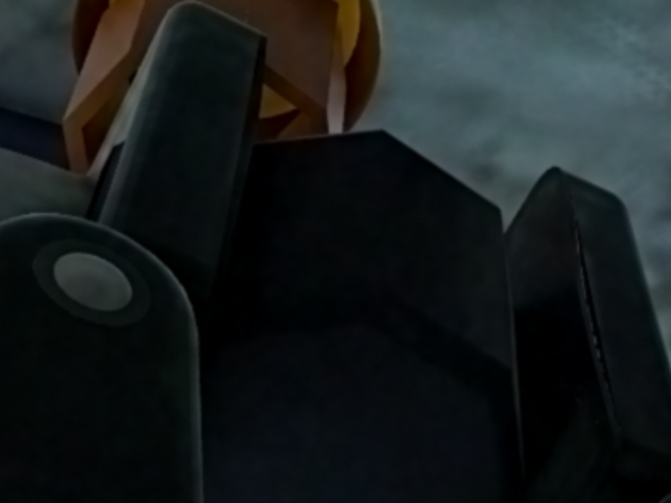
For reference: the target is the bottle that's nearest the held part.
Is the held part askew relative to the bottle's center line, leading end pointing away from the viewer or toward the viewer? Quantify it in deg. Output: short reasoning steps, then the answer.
Leading end at (335, 274)
20 mm back along its center line: (320, 458)
If it were straight, that would be at (319, 462)
The difference has a component of 3.8 px toward the viewer
At about 12.27 px/mm, that's 3.8 / 12.27 = 0.3 mm
Its back end leans asin(0.3 / 20) = 1° that way, so its leading end points away from the viewer
Final answer: 1 degree away
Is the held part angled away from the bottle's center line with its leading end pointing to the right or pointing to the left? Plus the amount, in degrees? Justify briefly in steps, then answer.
Leading end at (335, 274)
20 mm back along its center line: (320, 458)
If it were straight, that would be at (319, 462)
The difference has a component of 0.8 px to the right
At about 15.94 px/mm, that's 0.8 / 15.94 = 0.1 mm
Its back end leans asin(0.1 / 20) = 0° that way
Final answer: 0 degrees
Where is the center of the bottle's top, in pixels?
(201, 163)
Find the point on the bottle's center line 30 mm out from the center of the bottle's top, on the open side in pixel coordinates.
(144, 417)
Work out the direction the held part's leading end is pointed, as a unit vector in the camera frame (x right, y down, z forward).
[-0.04, -0.46, 0.89]
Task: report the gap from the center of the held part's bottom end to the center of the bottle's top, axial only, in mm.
12.2
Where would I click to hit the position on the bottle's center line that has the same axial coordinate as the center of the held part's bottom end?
(181, 253)
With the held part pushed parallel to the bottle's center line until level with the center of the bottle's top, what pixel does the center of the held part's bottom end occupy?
(343, 182)
